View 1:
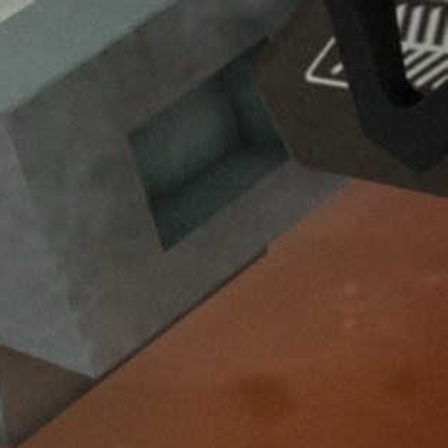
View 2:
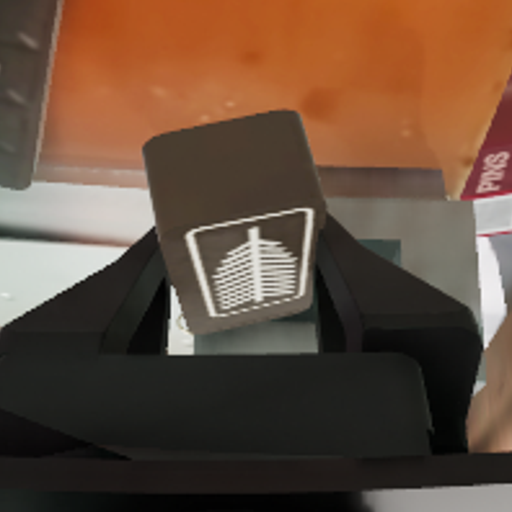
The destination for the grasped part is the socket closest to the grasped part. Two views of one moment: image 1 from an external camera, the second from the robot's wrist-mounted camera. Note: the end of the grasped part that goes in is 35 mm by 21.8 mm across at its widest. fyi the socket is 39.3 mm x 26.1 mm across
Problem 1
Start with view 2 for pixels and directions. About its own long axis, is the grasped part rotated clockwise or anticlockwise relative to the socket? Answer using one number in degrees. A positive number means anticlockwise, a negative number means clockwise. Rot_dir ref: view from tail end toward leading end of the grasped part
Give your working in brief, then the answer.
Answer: Across its leading end, its midline runs from (190, 300) to (294, 277)
Matched to the socket, that would run from (189, 288) to (295, 289)
So it's rolled about 14° anticlockwise
Answer: +14
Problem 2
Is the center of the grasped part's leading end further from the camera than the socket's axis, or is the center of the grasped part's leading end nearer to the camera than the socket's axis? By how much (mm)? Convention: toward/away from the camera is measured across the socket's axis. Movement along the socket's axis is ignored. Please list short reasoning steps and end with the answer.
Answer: View 2: leading end at (242, 288), socket at (335, 280)
View 1: leading end at (309, 62), socket at (215, 143)
Let g be the gap along the axis, d the offset away from view 2's camera, and s the offset to the right in view 2
s ≈ -26.4 mm
In view 2 it looks -8.2 mm out along the axis: 0.34 g + 0.93 d + 0.15 s = -8.2
In view 1 it looks 14.6 mm out along the axis: 0.72 g + 0.39 d - 0.58 s = 14.6
Solving: g = 1.8 mm, d = -5.2 mm
Answer: 5.2 mm nearer
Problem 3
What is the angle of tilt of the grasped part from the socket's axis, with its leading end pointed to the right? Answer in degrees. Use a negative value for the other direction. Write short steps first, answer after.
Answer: Leading end at (242, 288)
50 mm back along its center line: (232, 217)
If it were straight, that would be at (236, 219)
The difference has a component of 4.0 px to the left
At about 4.31 px/mm, that's 4.0 / 4.31 = 0.9 mm
Its tail end leans asin(0.9 / 50) = 1° that way, so its leading end points to the right
Answer: +1
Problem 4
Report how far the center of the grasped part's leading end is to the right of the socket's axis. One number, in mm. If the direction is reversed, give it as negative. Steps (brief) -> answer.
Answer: Leading end at (242, 288), socket at (335, 280)
Gap along the axis ≈ 1.8 mm
Pushed straight in, it lands at (242, 290)
Its miss has a component of 91.8 px to the left
Scale that way ≈ 3.47 px/mm
Offset = 91.8 / 3.47 = 26.5 mm
Answer: -26.5
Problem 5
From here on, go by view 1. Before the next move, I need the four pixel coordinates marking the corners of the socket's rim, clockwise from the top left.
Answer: (125, 134), (267, 35), (298, 151), (164, 252)
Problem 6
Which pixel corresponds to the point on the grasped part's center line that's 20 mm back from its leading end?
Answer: (389, 72)
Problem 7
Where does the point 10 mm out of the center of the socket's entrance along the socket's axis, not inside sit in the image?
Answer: (253, 150)
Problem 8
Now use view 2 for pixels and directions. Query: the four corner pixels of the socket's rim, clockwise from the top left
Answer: (268, 237), (400, 239), (403, 324), (266, 322)
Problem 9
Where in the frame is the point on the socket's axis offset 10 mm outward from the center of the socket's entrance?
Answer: (338, 268)
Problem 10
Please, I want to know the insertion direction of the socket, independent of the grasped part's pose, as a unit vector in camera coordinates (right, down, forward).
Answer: [0.03, 0.36, 0.93]
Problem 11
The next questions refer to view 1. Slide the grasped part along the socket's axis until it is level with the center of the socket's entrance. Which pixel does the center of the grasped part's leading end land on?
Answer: (302, 61)
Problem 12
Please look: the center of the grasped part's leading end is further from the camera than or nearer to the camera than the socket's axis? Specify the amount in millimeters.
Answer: 19.7 mm further
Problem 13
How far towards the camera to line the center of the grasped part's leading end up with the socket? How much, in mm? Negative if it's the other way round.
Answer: +19.7
